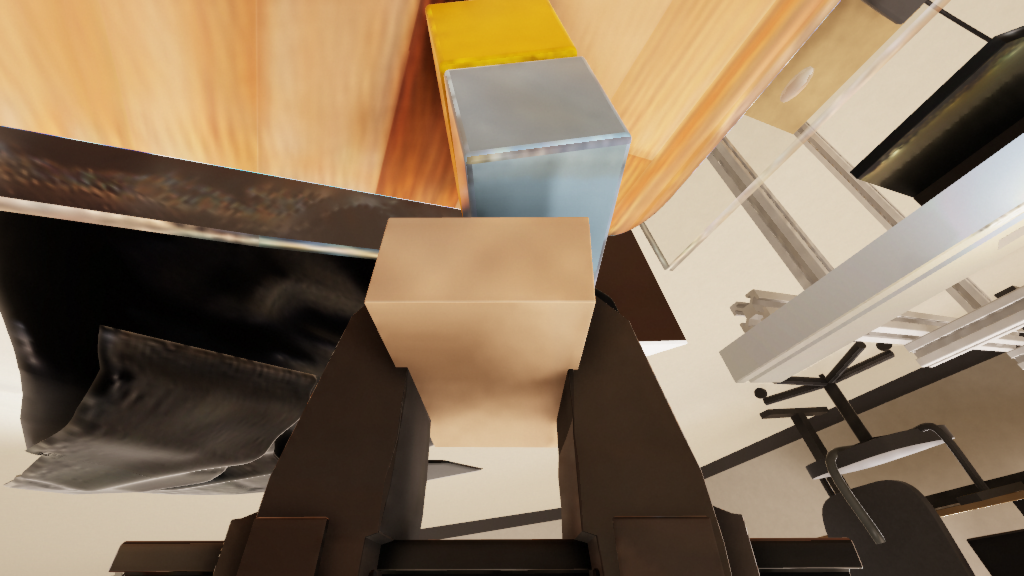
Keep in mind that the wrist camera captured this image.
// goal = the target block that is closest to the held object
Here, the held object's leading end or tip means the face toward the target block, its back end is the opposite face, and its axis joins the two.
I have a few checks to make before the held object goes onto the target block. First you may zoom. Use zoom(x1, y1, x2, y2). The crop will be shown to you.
zoom(230, 16, 790, 576)
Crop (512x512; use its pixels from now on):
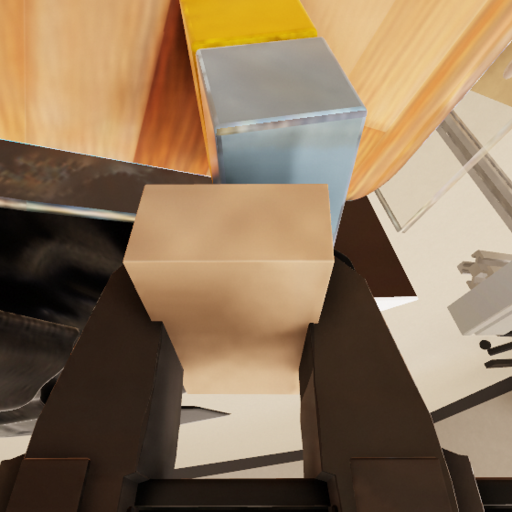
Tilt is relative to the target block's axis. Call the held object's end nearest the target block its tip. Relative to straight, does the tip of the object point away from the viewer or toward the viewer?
away
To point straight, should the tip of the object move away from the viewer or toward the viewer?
toward
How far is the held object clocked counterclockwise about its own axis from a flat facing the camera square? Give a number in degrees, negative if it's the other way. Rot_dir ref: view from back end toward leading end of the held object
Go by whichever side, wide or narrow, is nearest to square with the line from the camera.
+3
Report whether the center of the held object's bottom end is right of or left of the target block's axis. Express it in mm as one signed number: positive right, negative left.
-12.6
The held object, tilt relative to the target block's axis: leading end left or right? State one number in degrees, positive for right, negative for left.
+12
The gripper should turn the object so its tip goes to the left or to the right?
So the tip goes to the left.
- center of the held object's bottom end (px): (242, 282)
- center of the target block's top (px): (285, 226)
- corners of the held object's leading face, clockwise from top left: (144, 182), (328, 182), (298, 338), (194, 338)
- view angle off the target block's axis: 53 degrees
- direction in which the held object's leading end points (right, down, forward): [0.01, -0.80, 0.59]
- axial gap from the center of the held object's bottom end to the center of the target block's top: 12.5 mm
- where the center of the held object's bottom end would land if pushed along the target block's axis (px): (233, 237)
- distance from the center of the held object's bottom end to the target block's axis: 12.7 mm
